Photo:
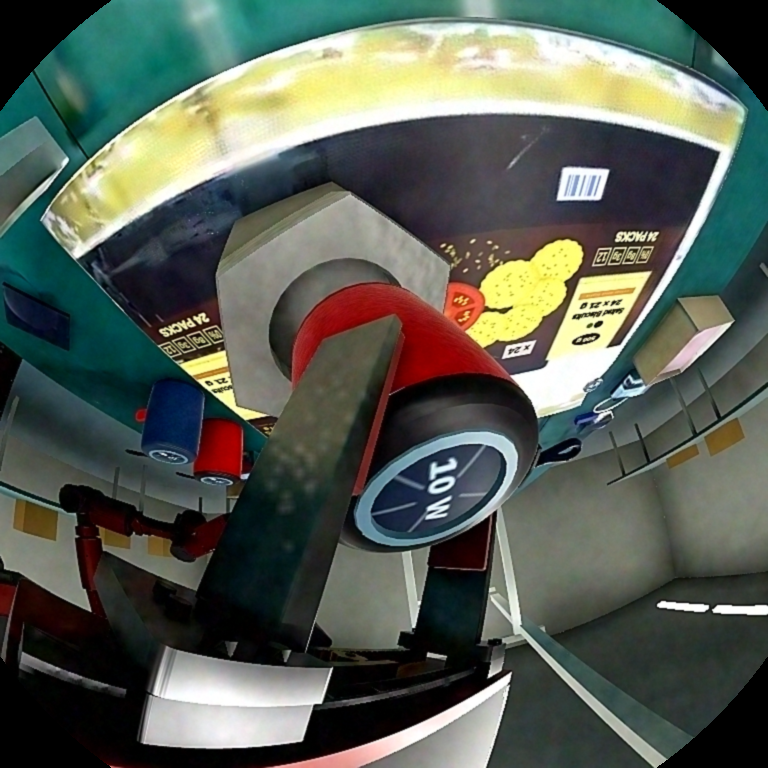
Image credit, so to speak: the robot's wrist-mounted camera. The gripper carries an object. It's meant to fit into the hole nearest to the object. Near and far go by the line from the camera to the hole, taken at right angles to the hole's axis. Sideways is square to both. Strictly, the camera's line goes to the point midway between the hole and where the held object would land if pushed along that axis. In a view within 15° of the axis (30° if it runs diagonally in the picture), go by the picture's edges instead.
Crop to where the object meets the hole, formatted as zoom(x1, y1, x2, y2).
zoom(170, 160, 530, 520)
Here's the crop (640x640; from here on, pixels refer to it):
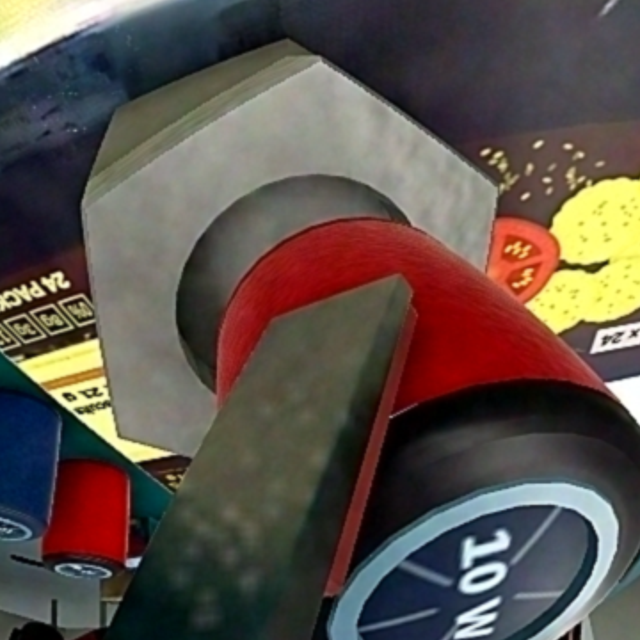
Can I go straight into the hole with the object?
No. Tilt the object's back end 6 degrees right and 5 degrees away from the camera, pivoting on its leading end. Shift the object 2 mm left and 8 mm toward the camera. Then push it straight in.
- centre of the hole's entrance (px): (309, 305)
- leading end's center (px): (352, 345)
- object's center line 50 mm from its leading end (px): (408, 455)
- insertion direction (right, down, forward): [-0.41, -0.52, 0.75]
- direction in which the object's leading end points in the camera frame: [-0.27, -0.53, 0.80]
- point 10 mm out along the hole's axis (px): (320, 319)
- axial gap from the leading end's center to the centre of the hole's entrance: 18 mm
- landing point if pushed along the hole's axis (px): (330, 318)
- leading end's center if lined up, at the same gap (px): (330, 331)
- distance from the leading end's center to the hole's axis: 9 mm
